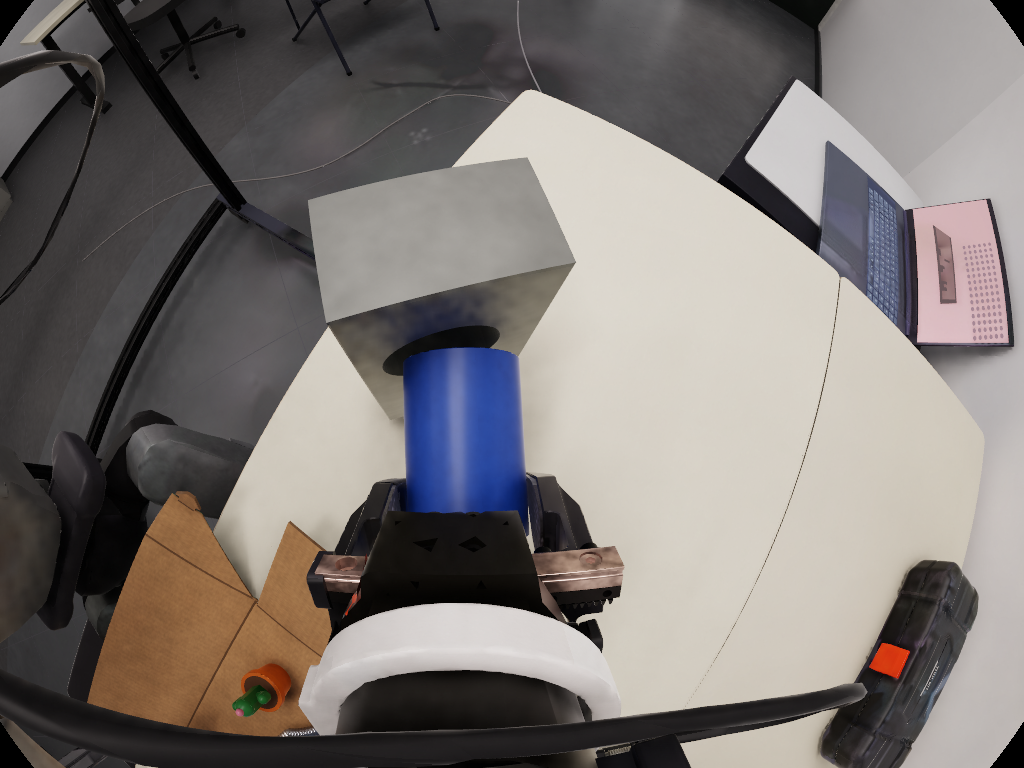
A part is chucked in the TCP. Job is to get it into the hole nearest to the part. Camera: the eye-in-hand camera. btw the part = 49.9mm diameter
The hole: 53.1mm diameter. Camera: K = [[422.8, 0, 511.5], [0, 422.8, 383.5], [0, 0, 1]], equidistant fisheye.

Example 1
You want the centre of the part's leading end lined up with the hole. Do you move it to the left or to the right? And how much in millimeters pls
left, 6.8 mm
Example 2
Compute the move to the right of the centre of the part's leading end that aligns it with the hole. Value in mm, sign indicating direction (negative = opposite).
-6.8
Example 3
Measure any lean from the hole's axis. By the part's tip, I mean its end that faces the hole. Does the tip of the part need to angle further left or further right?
Further left
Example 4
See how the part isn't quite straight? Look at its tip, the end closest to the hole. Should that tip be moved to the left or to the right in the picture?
Left
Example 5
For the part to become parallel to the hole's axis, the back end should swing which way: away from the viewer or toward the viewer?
toward
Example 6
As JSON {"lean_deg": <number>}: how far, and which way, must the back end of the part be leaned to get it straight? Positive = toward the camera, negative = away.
{"lean_deg": 2}
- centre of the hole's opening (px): (441, 352)
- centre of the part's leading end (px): (461, 362)
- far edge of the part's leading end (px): (464, 373)
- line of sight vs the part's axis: 77 deg
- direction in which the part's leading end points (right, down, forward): [-0.06, -0.98, 0.17]
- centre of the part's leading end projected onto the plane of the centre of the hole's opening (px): (456, 348)
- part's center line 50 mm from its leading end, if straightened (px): (497, 474)
